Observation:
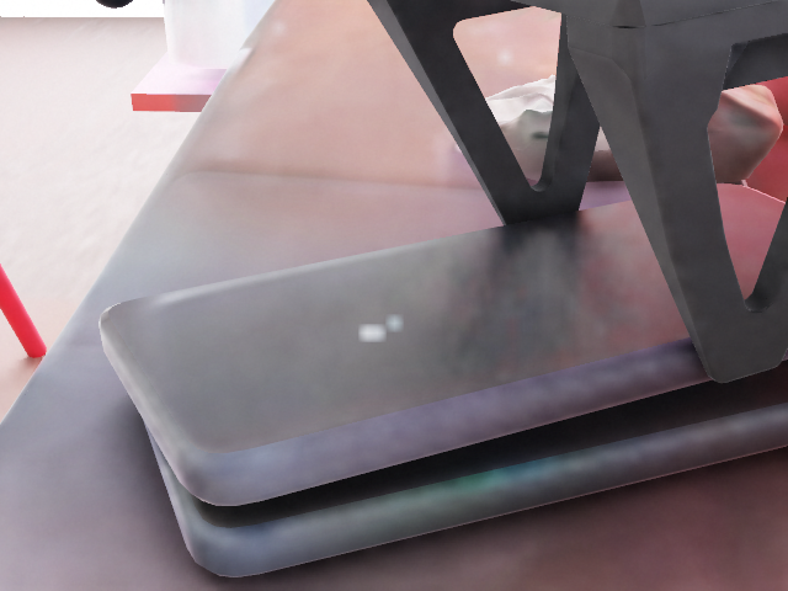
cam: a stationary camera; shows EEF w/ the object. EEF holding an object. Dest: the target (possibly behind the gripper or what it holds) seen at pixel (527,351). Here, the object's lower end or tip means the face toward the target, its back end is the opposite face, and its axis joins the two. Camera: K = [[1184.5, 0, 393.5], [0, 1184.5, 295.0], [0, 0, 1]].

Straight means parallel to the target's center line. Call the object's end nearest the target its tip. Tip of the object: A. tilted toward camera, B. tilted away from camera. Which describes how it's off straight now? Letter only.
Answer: A
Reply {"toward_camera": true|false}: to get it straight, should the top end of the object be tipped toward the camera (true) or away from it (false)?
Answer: {"toward_camera": true}
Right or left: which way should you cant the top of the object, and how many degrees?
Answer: Right, 4 degrees
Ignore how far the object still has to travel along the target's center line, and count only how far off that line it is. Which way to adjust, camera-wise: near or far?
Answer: Far.
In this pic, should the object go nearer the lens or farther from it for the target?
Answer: Farther
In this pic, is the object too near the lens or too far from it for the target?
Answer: Too near
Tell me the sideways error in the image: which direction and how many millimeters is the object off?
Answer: Left, 3 mm
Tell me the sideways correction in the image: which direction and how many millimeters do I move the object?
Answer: Right, 3 mm
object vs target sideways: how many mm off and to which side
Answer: 3 mm, left
